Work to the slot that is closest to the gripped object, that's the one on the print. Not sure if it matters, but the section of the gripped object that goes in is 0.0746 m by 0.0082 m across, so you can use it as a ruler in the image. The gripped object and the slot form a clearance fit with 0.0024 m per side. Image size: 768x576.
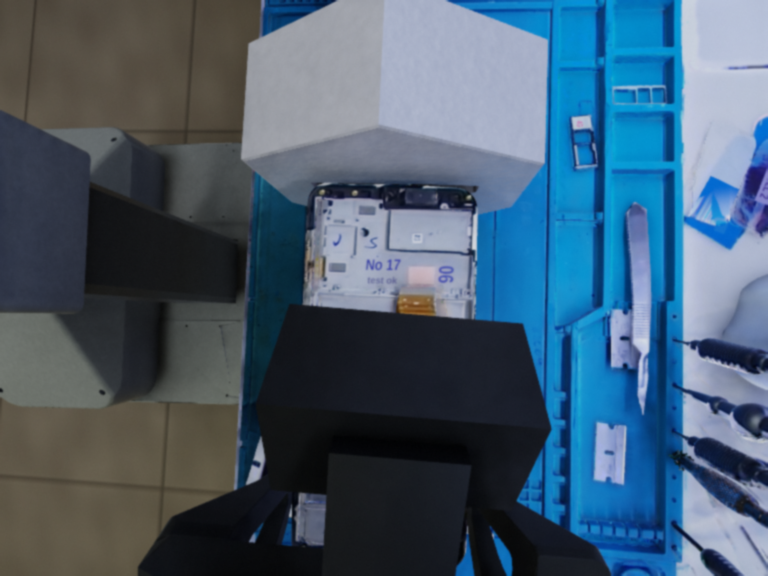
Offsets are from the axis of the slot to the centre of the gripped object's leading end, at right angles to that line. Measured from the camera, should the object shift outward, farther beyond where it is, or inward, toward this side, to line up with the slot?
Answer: Outward
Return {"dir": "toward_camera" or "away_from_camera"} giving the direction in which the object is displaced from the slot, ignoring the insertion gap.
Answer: {"dir": "toward_camera"}
